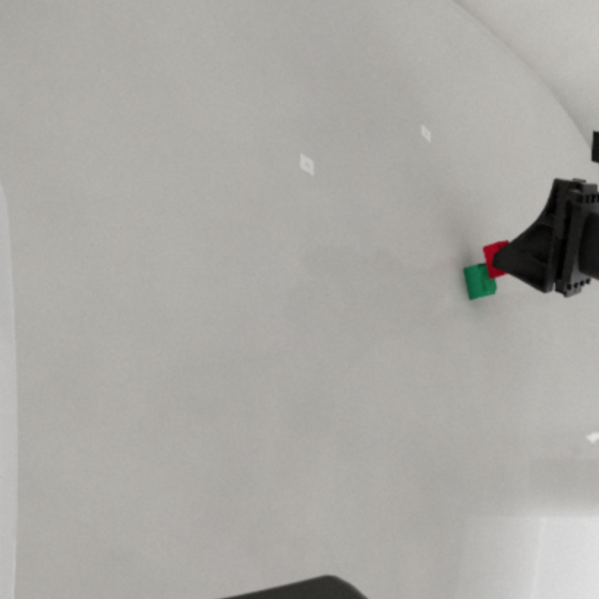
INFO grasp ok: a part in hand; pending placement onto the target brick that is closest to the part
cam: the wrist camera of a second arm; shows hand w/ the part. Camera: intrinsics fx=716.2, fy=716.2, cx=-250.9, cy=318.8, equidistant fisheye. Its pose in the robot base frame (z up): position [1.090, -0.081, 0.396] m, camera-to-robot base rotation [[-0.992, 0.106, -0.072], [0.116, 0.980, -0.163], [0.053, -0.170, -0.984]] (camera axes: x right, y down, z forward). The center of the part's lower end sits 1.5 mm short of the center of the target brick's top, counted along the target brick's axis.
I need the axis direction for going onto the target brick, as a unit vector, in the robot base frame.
[0.00, 0.00, -1.00]
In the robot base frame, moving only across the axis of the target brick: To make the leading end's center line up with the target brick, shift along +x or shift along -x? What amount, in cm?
Unclear from this view: probably between 0.3 cm -x and 1.3 cm +x. I'd look again from closer, or from another side.
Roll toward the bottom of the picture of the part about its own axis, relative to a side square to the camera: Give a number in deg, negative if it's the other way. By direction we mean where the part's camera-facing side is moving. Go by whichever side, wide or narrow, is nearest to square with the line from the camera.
-3
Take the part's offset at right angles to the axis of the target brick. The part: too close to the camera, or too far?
Too far
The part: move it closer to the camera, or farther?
Closer
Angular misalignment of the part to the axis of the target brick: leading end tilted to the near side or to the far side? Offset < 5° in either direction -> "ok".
ok
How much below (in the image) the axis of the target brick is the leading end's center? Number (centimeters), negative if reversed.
-1.4
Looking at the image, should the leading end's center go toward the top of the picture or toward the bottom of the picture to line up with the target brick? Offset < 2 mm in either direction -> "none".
Down
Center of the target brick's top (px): [490, 278]
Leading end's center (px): [492, 262]
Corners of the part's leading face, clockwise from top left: [482, 247], [494, 245], [501, 276], [489, 279]
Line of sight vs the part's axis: 63°
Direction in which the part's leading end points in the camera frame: [-0.04, 0.19, 0.98]
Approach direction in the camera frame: [-0.05, 0.17, 0.98]
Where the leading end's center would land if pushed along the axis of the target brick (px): [491, 262]
